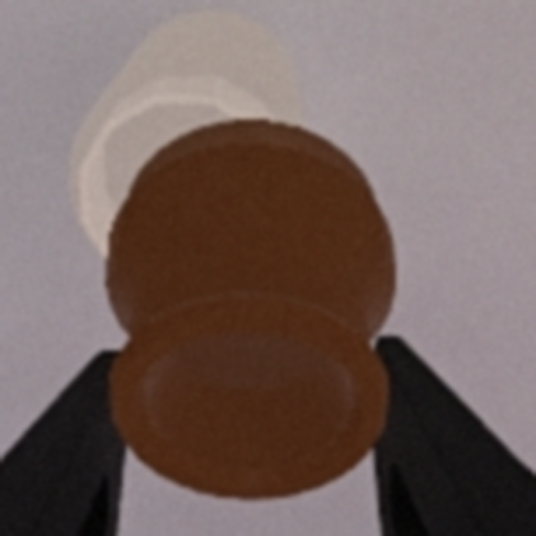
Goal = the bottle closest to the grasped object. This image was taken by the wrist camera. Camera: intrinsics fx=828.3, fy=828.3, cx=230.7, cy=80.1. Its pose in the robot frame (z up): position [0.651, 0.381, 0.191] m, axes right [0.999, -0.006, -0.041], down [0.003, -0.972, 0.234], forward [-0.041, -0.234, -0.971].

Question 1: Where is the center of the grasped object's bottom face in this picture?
(250, 227)

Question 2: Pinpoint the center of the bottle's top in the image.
(185, 196)

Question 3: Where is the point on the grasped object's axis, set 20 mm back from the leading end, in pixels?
(249, 326)

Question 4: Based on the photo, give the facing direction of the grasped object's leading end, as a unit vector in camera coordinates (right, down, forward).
[0.03, -0.49, 0.87]

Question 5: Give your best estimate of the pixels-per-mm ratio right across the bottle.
6.2

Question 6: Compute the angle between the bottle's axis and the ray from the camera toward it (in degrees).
22

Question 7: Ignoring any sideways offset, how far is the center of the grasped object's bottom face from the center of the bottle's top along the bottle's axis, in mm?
7.5 mm

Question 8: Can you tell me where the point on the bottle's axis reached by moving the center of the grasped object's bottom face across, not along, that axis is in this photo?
(181, 215)

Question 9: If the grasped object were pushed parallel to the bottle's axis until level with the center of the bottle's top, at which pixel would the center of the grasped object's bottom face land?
(251, 208)

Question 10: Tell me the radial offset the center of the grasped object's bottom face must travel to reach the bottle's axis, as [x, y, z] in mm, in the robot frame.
[-10.5, 1.9, 0.0]

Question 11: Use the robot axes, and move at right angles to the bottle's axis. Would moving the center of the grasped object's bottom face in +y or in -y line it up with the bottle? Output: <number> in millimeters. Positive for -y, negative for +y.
-1.9

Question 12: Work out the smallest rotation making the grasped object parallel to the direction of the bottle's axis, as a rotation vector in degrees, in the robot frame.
[-16, 0, 0]

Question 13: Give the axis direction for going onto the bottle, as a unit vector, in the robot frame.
[0.00, 0.00, -1.00]

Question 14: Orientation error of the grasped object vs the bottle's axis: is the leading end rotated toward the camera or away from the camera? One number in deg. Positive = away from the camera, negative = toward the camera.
-15

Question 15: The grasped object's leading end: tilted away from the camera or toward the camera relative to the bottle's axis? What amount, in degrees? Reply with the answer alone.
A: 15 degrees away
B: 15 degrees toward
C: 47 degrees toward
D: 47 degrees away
B

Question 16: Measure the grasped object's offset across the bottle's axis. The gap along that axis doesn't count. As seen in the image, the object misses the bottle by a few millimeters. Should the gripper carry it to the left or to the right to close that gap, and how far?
To the left, 10.7 mm

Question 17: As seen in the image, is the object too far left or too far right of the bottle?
Too far right

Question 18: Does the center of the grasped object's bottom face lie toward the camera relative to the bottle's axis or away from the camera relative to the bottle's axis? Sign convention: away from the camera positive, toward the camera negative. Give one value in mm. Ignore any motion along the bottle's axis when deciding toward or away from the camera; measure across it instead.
0.3
